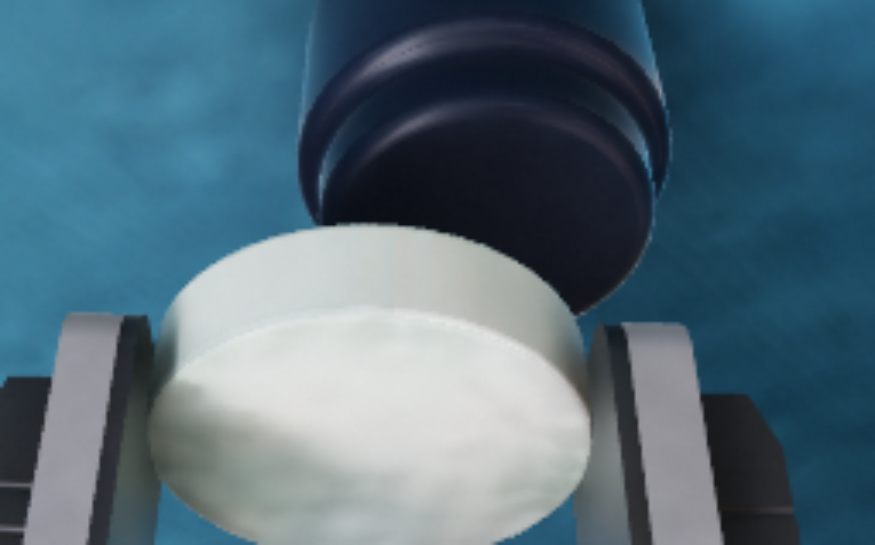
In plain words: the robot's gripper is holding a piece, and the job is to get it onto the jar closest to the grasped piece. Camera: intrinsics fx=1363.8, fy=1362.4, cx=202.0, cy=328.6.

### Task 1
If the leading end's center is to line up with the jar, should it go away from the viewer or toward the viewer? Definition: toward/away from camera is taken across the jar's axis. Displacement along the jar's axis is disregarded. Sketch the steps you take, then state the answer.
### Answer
Leading end at [365, 365], jar at [484, 235]
Gap along the axis ≈ 20.1 mm
Pushed straight on, it lands at [368, 222]
Its miss has a component of 17.7 px toward the viewer
Scale that way ≈ 7.06 px/mm
Offset = 17.7 / 7.06 = 2.5 mm
Answer: Away
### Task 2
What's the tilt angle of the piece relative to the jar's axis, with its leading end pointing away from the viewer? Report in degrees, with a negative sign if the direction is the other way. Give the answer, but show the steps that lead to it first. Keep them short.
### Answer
Leading end at [365, 365]
10 mm back along its center line: [364, 453]
If it were straight, that would be at [363, 448]
The difference has a component of 5.4 px away from the viewer
At about 6.94 px/mm, that's 5.4 / 6.94 = 0.8 mm
Its back end leans asin(0.8 / 10) = 5° that way, so its leading end points toward the viewer
Answer: -5
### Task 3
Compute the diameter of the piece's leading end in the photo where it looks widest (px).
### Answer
429
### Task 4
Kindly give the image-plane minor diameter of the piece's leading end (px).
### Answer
259
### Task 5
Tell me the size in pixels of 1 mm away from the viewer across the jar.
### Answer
7.0
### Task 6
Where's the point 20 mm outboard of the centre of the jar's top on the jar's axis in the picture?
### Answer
[493, 379]
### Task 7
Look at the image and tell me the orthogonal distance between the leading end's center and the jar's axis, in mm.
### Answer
12.1
